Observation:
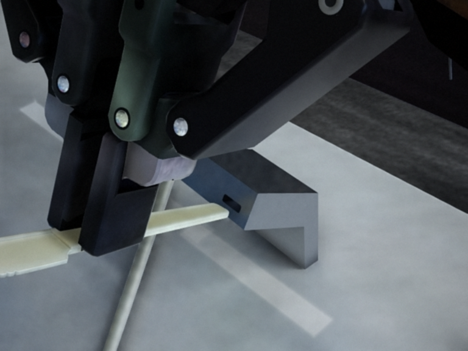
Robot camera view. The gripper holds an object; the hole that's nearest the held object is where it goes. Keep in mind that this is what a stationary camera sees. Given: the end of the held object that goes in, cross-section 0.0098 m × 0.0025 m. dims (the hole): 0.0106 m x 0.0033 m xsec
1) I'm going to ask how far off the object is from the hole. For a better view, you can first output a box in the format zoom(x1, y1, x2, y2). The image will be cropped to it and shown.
zoom(150, 140, 260, 250)
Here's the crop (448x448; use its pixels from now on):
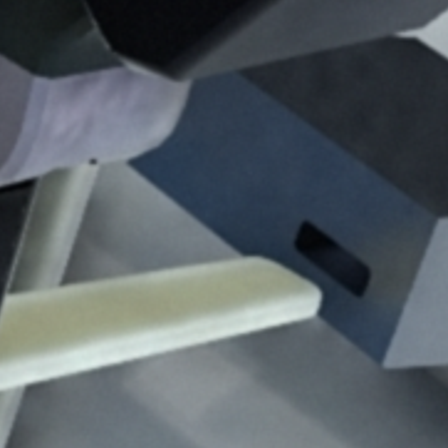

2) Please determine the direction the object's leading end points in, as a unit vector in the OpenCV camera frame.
[0.55, -0.07, 0.83]

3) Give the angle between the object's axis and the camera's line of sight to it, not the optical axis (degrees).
35

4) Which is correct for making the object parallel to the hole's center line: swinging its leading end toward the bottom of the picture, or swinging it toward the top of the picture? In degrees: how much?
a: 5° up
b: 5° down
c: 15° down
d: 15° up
b

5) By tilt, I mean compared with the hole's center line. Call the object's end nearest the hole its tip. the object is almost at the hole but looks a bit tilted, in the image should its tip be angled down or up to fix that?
its tip should be angled down.

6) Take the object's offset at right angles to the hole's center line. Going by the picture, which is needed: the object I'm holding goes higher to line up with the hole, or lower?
higher

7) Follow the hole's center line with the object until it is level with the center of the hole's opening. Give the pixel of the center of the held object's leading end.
[323, 282]

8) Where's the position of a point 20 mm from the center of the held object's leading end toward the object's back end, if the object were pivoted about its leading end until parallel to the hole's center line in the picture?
[134, 288]

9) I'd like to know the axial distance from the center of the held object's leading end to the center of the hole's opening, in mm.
4.1

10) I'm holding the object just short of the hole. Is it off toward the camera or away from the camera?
It's off away from the camera.

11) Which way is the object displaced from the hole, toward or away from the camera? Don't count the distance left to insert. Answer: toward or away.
away

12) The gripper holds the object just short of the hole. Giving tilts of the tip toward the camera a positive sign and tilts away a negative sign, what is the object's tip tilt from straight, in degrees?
-11°

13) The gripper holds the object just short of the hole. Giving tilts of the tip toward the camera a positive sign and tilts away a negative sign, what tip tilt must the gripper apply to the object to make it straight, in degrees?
+11°

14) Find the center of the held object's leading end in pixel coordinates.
[293, 283]

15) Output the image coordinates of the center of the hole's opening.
[332, 258]

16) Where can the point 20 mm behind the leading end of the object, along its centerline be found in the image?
[165, 308]

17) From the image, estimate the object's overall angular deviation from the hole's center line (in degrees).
12
